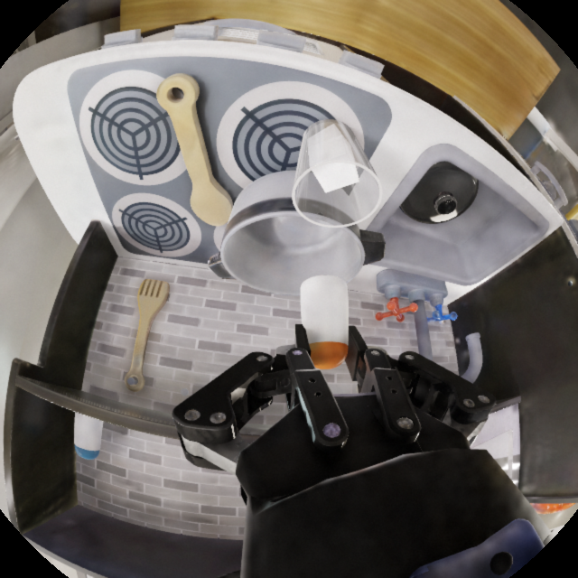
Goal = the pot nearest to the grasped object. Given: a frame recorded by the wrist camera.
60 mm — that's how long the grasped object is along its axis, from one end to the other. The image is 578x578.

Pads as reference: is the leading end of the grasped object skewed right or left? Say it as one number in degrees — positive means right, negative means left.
0
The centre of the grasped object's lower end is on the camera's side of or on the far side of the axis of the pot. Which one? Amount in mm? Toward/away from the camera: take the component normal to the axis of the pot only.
Camera's side, 19.5 mm
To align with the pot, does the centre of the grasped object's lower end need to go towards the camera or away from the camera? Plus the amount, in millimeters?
Away, 19.5 mm
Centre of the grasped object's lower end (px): (323, 286)
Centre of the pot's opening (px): (292, 264)
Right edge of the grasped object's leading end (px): (346, 286)
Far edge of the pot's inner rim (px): (295, 294)
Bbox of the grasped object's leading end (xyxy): [300, 274, 346, 296]
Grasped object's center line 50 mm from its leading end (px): (325, 354)
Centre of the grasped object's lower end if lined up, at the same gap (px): (291, 297)
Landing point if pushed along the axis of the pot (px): (322, 251)
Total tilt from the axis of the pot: 1 deg
